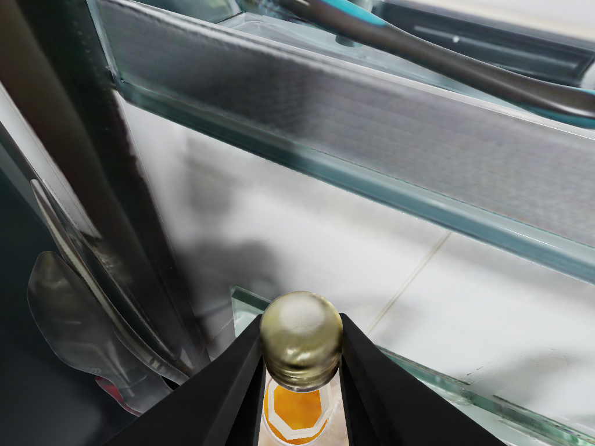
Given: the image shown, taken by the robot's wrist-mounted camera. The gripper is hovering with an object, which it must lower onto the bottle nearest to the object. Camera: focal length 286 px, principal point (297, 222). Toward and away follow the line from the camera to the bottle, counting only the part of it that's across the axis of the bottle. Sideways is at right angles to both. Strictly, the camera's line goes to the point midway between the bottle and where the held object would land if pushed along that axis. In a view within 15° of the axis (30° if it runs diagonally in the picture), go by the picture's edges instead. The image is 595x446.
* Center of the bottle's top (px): (301, 394)
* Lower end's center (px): (302, 349)
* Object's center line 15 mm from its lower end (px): (302, 331)
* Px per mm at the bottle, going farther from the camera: 3.1
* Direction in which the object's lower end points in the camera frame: [0.01, 0.73, 0.69]
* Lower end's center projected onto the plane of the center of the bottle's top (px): (301, 353)
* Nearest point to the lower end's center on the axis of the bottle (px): (302, 391)
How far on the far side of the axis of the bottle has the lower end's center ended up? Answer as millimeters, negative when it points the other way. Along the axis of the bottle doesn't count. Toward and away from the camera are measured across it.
12.2
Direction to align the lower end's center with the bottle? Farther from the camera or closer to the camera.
Closer
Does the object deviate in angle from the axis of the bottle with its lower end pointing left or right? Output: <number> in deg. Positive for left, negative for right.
-9
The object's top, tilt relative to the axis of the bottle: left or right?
Left
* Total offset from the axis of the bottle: 13.7 mm
